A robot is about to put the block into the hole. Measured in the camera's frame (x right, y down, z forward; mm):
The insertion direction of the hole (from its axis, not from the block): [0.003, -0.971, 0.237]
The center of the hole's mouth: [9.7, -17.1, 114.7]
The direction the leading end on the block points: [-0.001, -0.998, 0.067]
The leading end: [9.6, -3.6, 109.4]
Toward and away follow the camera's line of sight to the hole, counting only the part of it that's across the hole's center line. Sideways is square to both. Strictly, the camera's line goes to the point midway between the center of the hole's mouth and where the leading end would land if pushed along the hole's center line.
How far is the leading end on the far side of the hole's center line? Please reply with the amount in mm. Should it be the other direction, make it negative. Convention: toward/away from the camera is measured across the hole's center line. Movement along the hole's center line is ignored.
-1.9

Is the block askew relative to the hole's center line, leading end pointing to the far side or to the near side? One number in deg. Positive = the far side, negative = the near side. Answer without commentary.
-10

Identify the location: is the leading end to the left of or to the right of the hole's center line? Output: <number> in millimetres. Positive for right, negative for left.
0.1

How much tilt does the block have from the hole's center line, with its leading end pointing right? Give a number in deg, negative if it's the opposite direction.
1
